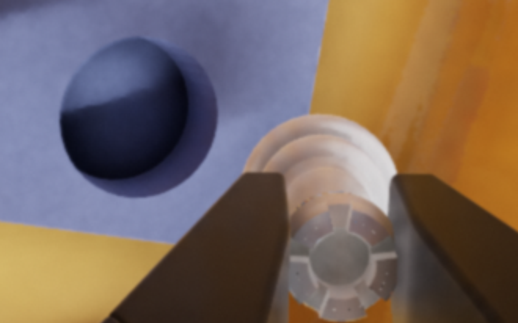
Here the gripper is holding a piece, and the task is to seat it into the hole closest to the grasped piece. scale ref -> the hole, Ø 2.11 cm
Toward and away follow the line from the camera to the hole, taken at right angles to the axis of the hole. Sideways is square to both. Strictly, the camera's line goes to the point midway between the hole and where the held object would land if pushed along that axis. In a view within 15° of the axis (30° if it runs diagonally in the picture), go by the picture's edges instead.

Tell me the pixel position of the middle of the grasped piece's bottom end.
[318, 190]

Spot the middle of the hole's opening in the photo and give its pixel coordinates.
[140, 116]

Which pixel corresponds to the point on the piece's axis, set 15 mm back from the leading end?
[329, 225]

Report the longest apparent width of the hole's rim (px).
163

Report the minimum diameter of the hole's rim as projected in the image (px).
155

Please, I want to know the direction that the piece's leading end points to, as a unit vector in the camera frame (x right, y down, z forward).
[-0.02, -0.03, 1.00]

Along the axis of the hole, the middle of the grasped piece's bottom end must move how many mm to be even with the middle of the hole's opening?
Unclear from nearly end-on: about 12 to 28 mm. A side view would settle it.

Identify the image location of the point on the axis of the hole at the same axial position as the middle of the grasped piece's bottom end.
[179, 134]

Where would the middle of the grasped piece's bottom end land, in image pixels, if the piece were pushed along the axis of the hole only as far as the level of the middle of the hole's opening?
[262, 165]

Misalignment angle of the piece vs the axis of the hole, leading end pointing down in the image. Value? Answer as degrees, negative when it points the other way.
-11

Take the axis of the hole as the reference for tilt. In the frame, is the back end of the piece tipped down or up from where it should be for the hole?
down

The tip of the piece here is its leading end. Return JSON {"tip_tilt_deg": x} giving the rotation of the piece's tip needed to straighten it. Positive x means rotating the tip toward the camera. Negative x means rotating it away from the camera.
{"tip_tilt_deg": 13}

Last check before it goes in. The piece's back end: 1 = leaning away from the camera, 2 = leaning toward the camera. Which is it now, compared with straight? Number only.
2

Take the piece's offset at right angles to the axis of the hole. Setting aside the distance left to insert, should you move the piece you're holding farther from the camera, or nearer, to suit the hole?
Nearer

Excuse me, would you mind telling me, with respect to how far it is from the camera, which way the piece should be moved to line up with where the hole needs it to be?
Nearer the camera
